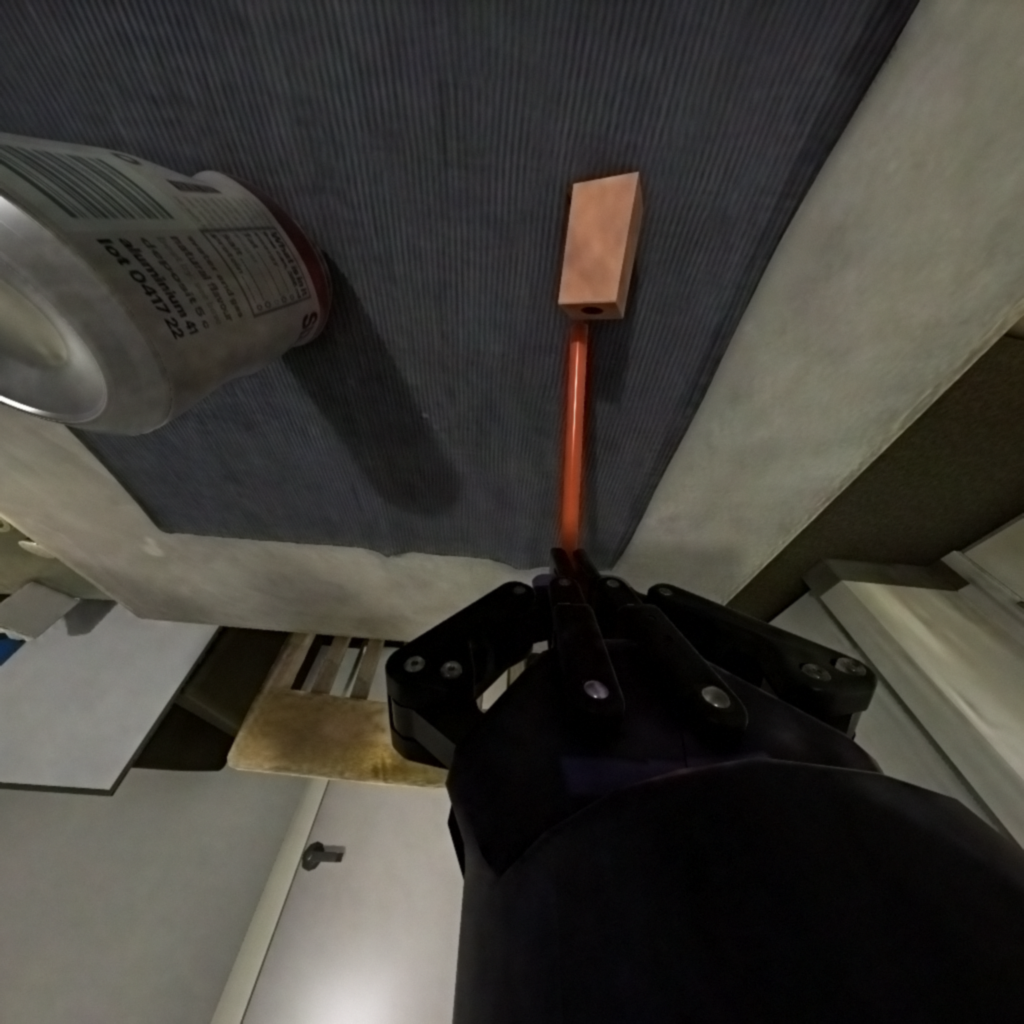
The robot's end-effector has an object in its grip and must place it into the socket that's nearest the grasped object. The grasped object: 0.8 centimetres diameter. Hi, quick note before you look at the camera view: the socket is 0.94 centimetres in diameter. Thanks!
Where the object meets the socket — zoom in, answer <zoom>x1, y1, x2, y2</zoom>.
<zoom>520, 280, 620, 380</zoom>
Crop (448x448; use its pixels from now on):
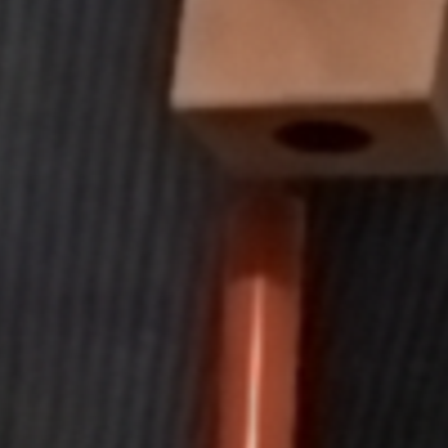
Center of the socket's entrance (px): [323, 138]
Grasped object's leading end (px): [266, 211]
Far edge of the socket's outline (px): [319, 153]
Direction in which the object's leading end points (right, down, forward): [0.03, -0.99, -0.12]
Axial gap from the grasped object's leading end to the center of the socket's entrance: 1 mm
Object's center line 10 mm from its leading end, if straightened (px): [250, 313]
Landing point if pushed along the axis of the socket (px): [268, 197]
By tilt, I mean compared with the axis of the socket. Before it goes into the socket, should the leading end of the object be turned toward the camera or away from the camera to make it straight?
toward
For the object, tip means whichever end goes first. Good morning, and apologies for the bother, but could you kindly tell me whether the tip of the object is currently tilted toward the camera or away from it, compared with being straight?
Away
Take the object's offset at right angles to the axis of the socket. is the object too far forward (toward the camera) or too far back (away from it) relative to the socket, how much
too far back, 21 mm
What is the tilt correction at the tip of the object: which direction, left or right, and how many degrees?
Right, 6°
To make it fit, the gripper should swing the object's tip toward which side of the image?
Right
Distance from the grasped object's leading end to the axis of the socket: 21 mm
